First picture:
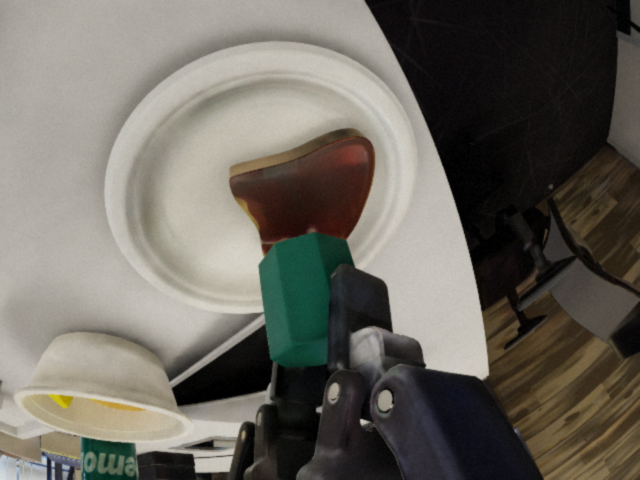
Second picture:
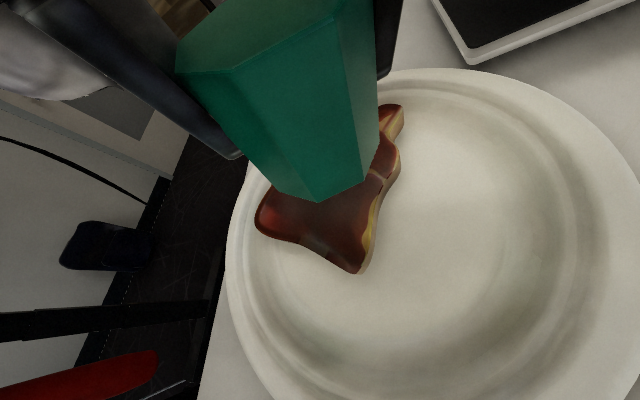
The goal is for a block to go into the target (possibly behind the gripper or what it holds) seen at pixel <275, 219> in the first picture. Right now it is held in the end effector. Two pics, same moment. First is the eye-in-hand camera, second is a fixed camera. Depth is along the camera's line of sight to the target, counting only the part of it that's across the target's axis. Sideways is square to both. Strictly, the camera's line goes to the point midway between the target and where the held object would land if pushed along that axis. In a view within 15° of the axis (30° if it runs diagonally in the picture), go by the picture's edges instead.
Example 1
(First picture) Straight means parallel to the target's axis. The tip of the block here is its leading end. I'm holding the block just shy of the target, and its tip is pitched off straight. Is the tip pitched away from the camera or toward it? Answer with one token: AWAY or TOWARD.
TOWARD
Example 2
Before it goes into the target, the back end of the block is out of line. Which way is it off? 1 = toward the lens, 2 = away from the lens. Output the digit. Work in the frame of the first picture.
2
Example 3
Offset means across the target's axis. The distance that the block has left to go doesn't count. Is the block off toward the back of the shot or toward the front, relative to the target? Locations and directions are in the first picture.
Toward the back
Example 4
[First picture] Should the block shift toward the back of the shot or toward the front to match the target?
Toward the front
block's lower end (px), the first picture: (305, 261)
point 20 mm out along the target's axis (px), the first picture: (284, 249)
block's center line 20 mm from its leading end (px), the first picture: (315, 303)
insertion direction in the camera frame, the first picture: [-0.29, -0.66, 0.69]
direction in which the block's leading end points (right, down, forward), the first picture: [-0.21, -0.79, 0.58]
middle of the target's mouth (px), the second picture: (349, 201)
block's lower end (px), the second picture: (320, 153)
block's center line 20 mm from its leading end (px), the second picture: (299, 104)
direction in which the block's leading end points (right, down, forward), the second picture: [0.29, 0.46, 0.84]
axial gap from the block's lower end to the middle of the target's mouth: 23.2 mm
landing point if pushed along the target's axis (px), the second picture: (343, 182)
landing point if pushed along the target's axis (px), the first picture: (292, 226)
